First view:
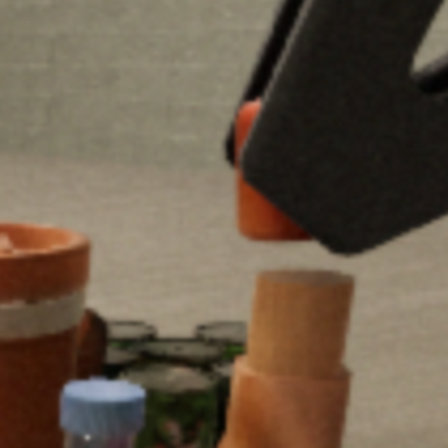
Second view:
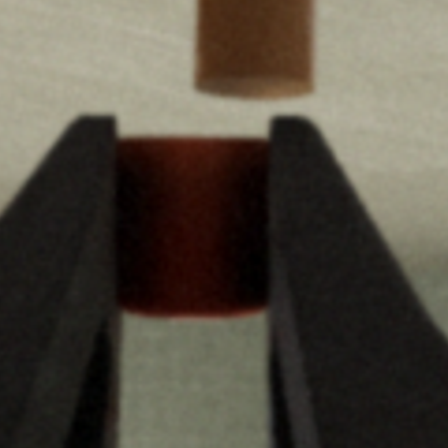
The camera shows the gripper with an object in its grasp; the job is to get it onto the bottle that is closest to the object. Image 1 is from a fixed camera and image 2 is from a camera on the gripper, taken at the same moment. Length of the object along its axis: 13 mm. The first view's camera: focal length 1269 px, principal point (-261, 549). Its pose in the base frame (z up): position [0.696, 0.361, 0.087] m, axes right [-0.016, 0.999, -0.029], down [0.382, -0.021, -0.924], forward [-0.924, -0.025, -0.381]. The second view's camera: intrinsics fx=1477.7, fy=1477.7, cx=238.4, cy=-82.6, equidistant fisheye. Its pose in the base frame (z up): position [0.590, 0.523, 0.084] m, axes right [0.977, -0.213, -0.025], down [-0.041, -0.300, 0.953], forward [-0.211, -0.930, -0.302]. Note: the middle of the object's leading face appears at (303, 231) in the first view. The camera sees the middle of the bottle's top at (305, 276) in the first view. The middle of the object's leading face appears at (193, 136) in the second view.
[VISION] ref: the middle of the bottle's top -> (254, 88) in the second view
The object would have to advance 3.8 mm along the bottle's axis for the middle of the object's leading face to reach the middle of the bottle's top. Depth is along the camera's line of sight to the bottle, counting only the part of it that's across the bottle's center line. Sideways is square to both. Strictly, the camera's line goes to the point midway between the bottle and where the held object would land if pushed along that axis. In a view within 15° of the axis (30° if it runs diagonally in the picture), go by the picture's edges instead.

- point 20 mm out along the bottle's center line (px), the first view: (335, 66)
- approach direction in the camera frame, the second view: [0.02, -0.95, 0.30]
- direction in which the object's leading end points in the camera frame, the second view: [0.00, -0.99, 0.16]
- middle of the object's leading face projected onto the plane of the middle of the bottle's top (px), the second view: (195, 87)
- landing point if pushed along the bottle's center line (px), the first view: (297, 268)
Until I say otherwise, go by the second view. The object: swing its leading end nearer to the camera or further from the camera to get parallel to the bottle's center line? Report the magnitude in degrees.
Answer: further, 8 degrees
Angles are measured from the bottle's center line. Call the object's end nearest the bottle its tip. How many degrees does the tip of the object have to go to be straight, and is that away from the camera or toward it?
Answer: 8°, away from the camera
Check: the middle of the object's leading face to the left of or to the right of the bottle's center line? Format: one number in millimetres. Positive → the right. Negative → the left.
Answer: -4.5
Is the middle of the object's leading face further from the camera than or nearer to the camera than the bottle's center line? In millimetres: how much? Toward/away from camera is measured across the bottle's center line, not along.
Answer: further, 0.1 mm
